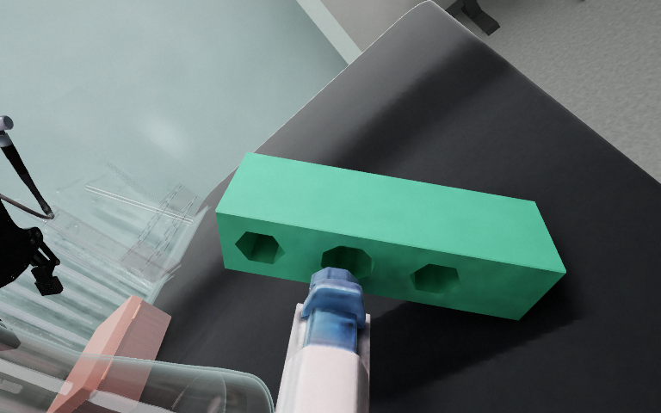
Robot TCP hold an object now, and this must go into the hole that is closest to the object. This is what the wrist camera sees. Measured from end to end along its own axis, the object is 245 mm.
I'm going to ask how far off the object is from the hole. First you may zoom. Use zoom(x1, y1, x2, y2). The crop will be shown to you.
zoom(220, 133, 500, 413)
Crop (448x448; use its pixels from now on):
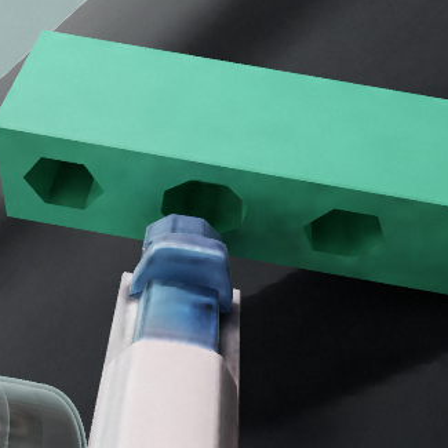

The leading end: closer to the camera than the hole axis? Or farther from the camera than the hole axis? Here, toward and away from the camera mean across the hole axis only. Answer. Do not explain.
Farther

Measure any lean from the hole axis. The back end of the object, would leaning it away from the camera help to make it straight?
Yes

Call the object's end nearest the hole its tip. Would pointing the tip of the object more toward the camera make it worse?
No

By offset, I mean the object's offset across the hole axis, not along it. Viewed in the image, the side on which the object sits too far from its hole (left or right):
Left

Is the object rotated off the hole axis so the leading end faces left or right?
Left

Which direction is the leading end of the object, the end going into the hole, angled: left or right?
left
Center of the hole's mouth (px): [203, 209]
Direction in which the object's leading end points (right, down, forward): [0.09, -0.59, 0.80]
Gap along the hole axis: 4.7 mm
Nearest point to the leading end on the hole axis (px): [201, 226]
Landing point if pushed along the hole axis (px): [185, 223]
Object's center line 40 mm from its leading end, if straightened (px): [155, 429]
